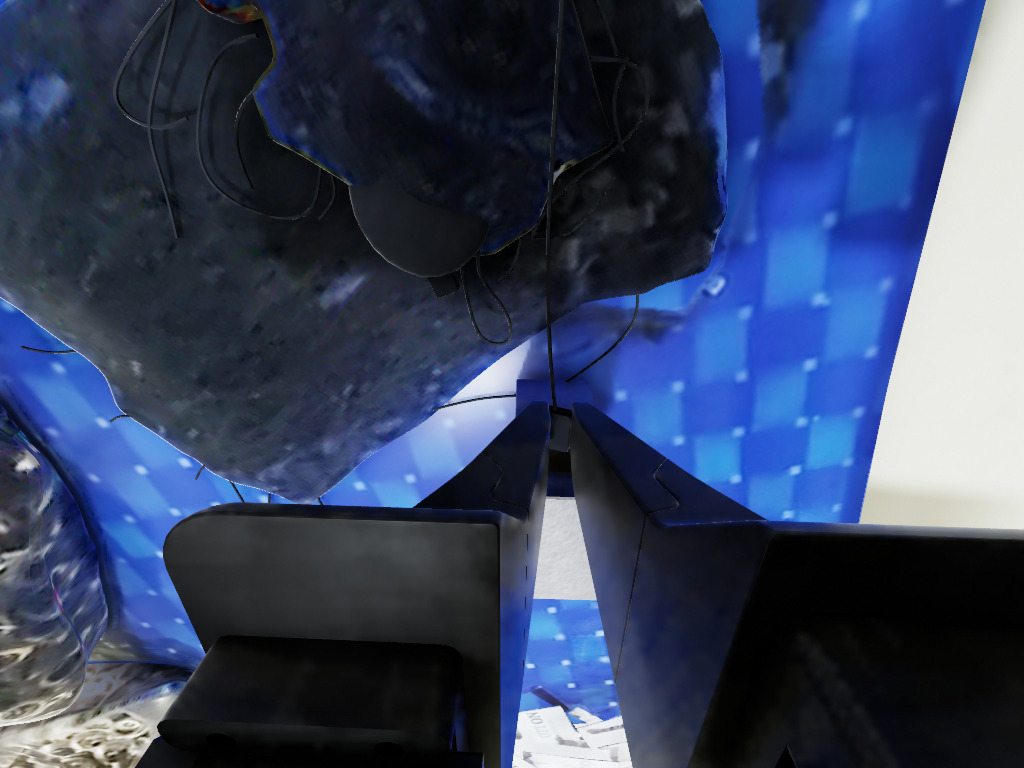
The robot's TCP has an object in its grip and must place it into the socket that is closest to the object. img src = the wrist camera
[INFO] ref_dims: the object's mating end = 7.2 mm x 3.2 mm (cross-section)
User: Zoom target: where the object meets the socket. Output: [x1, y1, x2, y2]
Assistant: [490, 330, 650, 490]
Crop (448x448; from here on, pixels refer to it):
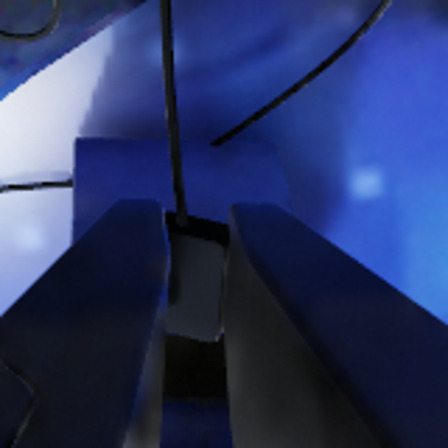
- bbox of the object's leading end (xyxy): [144, 309, 227, 347]

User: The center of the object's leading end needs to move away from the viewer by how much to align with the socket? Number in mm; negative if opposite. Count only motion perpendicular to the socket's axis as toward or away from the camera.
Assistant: 2

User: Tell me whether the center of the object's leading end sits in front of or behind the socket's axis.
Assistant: in front

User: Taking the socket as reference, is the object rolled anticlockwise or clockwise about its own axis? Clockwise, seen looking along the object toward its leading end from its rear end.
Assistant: clockwise

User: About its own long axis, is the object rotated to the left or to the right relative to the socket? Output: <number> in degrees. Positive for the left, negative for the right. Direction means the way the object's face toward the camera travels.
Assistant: 23.2
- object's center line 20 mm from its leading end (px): (199,134)

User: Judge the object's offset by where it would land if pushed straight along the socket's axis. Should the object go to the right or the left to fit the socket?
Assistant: It should go to the right.

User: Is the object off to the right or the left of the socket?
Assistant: It's off to the left.
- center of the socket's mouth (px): (220,366)

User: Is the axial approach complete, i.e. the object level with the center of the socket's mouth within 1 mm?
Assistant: no
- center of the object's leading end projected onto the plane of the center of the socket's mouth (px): (182,373)

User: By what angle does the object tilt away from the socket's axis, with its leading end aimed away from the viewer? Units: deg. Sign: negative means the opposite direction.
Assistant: -0.5
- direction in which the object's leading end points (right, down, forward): [-0.01, 0.88, 0.47]
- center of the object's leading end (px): (186,328)
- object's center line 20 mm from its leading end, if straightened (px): (200,135)
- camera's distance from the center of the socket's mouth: 11.7 cm

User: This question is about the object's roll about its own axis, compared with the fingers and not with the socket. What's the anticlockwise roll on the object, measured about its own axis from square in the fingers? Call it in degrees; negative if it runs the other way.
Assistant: -22.3
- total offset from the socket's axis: 4 mm
